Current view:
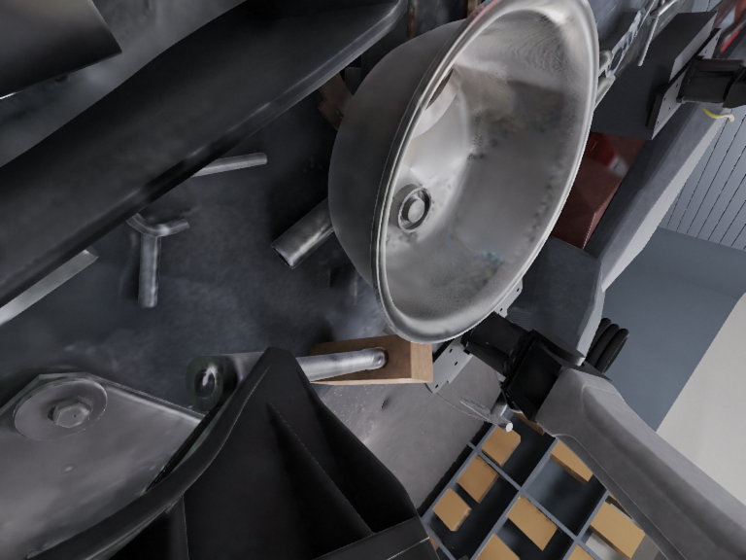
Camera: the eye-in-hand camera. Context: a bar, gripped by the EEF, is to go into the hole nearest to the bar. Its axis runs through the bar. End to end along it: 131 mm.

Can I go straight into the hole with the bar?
Not yet. Swing the bar's tail end 9° up in the image and 10° away from the camera, pivoting on its leading end. Then push it straight in.
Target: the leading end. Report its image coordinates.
(376,357)
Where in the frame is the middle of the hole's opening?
(378,357)
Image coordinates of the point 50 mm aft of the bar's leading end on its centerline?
(336,363)
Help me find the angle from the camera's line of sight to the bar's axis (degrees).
26°
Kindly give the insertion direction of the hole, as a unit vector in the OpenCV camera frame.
[0.56, 0.30, 0.77]
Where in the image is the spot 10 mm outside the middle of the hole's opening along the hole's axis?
(370,355)
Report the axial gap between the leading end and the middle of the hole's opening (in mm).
3.0 mm
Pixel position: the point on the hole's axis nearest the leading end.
(376,356)
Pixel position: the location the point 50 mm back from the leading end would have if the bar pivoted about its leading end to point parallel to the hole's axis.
(327,345)
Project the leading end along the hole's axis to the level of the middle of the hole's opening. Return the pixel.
(379,357)
